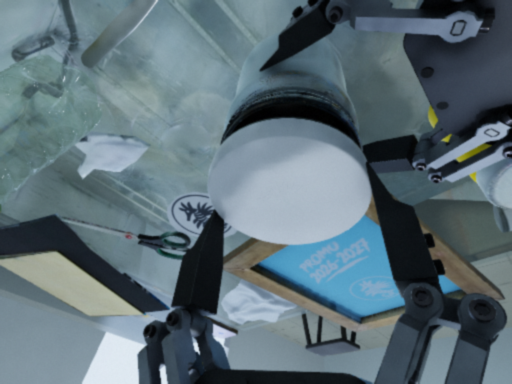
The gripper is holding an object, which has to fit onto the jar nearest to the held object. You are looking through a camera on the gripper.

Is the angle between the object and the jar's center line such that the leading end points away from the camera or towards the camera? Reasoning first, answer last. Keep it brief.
If it were straight, the object would be seen about 42° from end-on
It's seen about 45° from end-on
Its back end leans 45 - 42 = 3° away from the camera, so its leading end points towards the camera
Final answer: towards
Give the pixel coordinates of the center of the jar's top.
(288, 167)
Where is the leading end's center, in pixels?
(287, 185)
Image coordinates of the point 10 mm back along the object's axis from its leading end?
(286, 198)
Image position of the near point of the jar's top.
(290, 100)
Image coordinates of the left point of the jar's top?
(220, 167)
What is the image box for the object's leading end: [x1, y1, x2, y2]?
[211, 116, 369, 230]
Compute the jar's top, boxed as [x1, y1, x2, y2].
[220, 101, 362, 214]
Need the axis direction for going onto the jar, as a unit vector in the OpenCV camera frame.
[0.10, -0.69, 0.72]
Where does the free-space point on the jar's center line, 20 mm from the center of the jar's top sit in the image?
(288, 190)
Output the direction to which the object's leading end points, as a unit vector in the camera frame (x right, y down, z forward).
[0.12, -0.73, 0.68]
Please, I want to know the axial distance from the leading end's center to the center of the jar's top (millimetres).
16.1 mm
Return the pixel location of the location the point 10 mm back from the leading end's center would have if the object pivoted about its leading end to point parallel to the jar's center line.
(286, 197)
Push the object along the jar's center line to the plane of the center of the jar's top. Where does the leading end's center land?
(287, 167)
